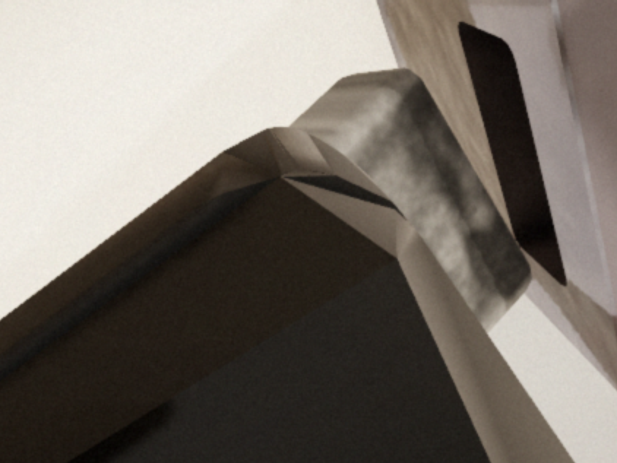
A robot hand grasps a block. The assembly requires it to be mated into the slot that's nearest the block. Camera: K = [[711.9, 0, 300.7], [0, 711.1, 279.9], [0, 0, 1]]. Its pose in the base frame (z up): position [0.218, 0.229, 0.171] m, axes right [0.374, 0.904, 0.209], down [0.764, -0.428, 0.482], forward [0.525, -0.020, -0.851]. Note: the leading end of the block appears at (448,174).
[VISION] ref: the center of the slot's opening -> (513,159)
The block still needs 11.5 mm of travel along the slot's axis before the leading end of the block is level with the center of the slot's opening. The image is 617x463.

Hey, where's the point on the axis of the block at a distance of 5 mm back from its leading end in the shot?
(429,193)
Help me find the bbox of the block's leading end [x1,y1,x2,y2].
[351, 60, 542, 275]
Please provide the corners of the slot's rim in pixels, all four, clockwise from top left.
(454,18), (511,42), (569,292), (515,242)
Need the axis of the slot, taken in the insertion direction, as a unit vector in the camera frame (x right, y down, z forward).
[0.90, -0.43, -0.02]
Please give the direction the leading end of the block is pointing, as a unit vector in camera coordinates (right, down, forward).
[0.69, -0.69, 0.22]
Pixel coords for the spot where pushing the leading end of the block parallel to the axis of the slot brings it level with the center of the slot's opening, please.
(508,145)
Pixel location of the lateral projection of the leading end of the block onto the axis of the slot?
(454,187)
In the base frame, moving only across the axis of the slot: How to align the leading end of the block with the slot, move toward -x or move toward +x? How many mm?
2 mm +x
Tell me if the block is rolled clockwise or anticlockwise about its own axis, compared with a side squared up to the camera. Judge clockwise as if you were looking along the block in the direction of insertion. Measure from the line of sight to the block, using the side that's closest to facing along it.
Clockwise
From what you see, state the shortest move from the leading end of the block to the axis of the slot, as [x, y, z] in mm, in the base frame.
[2.4, 0.0, 1.0]
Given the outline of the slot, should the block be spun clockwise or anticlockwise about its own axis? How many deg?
6 degrees clockwise
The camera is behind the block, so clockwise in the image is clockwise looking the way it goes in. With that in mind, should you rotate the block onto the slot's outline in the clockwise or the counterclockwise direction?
Rotate it in the clockwise direction.
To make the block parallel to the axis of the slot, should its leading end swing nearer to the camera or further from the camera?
Nearer
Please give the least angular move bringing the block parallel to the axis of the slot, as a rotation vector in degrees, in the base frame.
[22, 0, -9]
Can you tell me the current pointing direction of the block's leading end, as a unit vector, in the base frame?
[-0.15, 0.92, -0.37]
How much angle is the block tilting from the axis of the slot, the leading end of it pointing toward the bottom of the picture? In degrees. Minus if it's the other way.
-19
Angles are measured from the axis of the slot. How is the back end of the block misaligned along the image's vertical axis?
Tilted down
